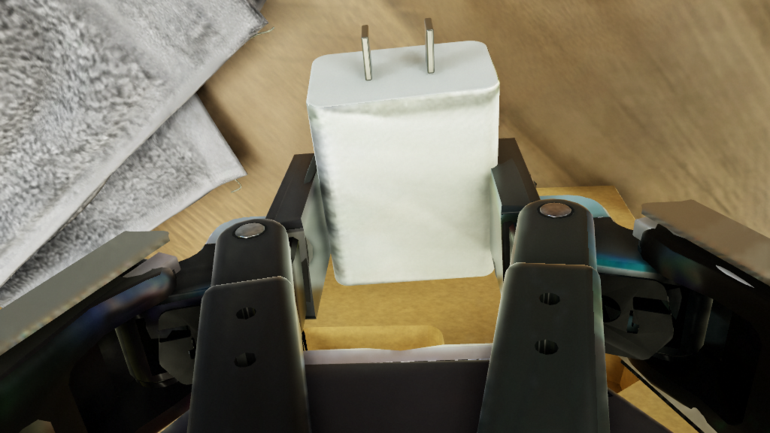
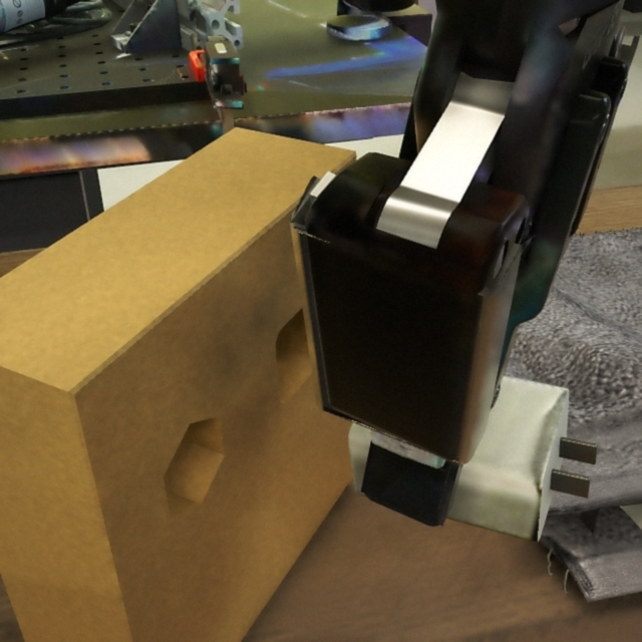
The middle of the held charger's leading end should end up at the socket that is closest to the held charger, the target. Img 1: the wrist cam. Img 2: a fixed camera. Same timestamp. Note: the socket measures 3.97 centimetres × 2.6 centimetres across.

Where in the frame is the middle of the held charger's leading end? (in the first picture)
[412, 250]

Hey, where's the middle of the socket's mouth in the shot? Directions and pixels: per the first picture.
[369, 361]

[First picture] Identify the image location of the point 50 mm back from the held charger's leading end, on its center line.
[397, 62]

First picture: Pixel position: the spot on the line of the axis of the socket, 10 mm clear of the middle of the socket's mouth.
[367, 333]

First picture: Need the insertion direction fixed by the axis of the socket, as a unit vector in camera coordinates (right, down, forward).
[0.03, 0.83, 0.56]

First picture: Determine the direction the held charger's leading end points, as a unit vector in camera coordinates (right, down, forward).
[0.09, 0.78, 0.62]

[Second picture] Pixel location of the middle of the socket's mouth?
[312, 336]

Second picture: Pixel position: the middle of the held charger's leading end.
[373, 422]

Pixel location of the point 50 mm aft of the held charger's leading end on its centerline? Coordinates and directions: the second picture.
[561, 464]

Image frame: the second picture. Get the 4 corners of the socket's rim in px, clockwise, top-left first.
[344, 264], [343, 336], [279, 412], [274, 335]

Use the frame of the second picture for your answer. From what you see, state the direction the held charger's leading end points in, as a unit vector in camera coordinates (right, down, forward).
[-0.91, -0.16, 0.39]

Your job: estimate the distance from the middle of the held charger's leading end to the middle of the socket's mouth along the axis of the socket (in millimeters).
25 mm

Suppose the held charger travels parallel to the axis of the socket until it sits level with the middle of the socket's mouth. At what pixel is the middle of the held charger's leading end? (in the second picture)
[293, 396]

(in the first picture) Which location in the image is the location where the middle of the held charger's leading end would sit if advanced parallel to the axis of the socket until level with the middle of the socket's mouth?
[413, 323]

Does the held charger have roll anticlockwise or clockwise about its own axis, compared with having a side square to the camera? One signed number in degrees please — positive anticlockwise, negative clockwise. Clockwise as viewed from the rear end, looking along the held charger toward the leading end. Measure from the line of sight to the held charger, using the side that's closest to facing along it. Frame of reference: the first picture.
-1

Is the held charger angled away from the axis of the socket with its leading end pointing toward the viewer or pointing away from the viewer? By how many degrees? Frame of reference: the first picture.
Away, 5°

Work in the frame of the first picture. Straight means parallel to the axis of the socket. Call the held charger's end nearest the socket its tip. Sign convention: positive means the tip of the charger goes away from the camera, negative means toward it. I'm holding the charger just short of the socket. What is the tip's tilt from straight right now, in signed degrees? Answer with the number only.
5

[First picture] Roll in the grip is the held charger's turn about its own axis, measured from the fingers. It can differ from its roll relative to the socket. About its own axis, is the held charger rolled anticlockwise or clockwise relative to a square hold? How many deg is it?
Anticlockwise, 2°

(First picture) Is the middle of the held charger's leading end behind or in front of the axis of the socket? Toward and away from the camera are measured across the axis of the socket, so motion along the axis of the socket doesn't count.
Behind

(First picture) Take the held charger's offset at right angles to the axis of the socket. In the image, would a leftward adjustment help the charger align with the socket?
Yes

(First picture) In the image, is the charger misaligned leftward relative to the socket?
No

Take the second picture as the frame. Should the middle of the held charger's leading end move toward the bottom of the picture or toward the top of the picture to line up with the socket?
Up

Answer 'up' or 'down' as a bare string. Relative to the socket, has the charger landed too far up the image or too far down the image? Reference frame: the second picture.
down

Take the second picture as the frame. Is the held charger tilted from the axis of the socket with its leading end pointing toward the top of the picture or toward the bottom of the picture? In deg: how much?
Down, 6°
